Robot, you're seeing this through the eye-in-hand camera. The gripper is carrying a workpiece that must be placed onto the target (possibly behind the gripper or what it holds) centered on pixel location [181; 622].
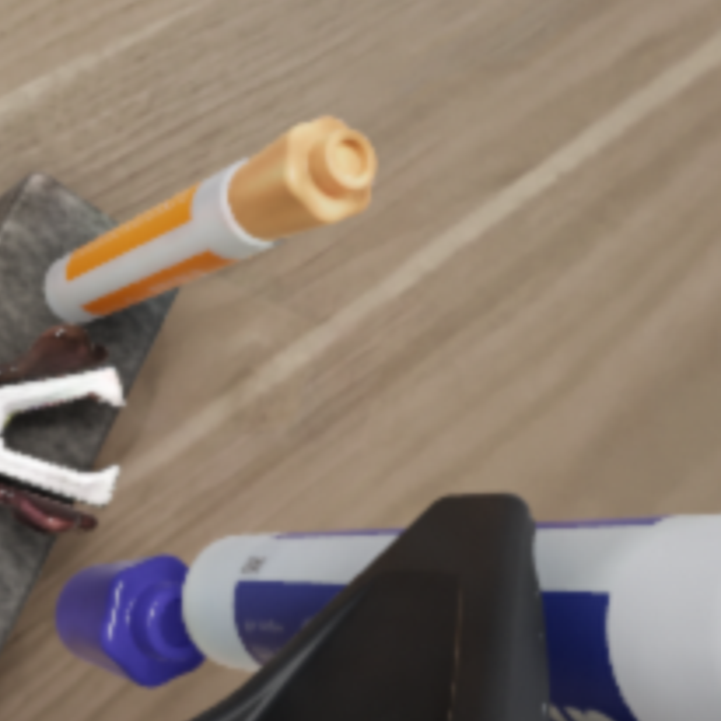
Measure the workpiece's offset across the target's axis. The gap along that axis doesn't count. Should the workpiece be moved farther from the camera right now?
No

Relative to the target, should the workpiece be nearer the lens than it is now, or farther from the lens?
Nearer
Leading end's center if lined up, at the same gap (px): (229,628)

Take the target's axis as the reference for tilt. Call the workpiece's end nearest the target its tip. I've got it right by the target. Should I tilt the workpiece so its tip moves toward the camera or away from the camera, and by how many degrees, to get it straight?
Tip toward the camera, 5.2°

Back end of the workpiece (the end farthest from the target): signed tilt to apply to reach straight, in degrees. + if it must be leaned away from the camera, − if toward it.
5.2°
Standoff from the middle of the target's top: 14 mm
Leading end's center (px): (240,600)
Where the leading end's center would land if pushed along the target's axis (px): (191,597)
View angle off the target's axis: 28.2 degrees
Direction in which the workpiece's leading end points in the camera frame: [-0.41, 0.18, 0.89]
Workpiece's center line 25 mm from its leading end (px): (333,607)
